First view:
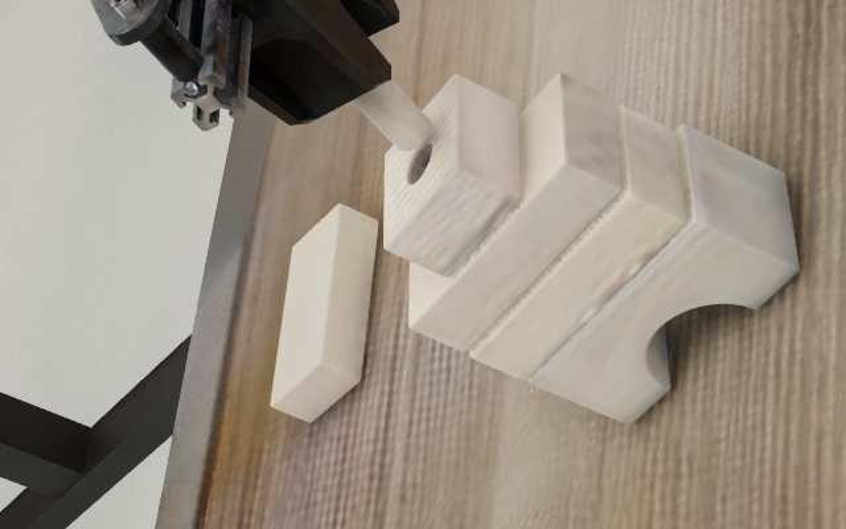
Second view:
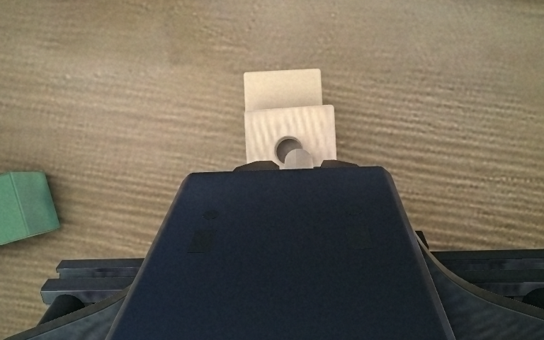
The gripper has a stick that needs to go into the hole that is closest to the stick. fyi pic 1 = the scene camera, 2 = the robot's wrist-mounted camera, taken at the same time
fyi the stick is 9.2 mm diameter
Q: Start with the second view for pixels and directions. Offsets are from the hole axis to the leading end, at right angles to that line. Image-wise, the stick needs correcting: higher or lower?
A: Higher
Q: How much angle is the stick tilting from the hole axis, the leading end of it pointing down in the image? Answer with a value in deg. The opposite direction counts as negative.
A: -21.9
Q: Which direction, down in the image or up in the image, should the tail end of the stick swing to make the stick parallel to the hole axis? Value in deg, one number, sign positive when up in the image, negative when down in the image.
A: 21.9
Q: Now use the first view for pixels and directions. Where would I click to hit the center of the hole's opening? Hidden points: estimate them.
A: [418, 162]
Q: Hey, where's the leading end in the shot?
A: [414, 134]
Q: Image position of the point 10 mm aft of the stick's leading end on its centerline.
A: [387, 106]
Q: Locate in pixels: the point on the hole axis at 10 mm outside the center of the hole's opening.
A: [378, 144]
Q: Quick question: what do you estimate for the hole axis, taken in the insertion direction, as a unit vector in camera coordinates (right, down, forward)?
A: [0.84, 0.38, 0.39]
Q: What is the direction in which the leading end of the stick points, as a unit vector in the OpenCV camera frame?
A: [0.58, 0.56, 0.59]
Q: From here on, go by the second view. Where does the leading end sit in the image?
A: [298, 161]
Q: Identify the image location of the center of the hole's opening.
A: [288, 150]
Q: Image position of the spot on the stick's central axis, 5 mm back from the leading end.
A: [298, 167]
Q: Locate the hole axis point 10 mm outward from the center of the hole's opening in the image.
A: [287, 149]
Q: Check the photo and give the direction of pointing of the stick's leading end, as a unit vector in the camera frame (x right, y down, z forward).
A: [0.05, -0.37, 0.93]
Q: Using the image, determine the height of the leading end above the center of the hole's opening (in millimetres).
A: 3 mm
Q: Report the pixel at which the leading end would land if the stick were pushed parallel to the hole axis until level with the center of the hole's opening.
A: [298, 161]
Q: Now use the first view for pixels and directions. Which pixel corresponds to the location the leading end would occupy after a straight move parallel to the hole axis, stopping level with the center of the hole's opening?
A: [428, 141]
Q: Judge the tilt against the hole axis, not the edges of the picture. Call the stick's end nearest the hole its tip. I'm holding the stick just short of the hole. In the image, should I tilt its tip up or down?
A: Up
